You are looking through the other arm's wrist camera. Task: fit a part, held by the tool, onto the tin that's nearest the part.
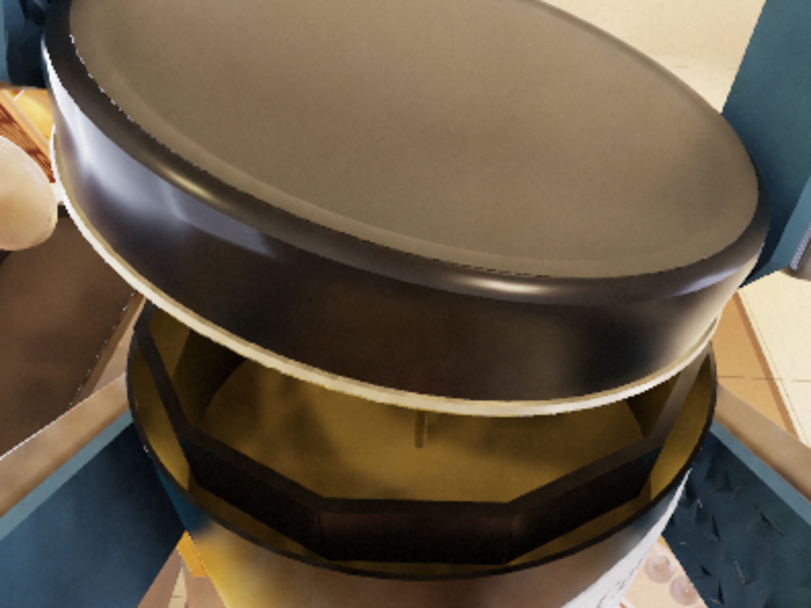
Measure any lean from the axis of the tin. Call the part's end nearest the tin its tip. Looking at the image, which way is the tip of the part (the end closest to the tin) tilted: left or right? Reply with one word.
left

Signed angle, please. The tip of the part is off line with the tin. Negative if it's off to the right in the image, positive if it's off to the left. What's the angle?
12.3°

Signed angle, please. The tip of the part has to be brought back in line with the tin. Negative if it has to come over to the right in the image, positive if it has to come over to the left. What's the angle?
-12.3°

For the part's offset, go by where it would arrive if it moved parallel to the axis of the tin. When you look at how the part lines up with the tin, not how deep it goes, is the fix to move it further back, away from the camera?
No

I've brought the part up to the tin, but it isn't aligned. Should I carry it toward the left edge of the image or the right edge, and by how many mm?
The right edge, 0.6 mm

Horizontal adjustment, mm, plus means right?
0.6 mm
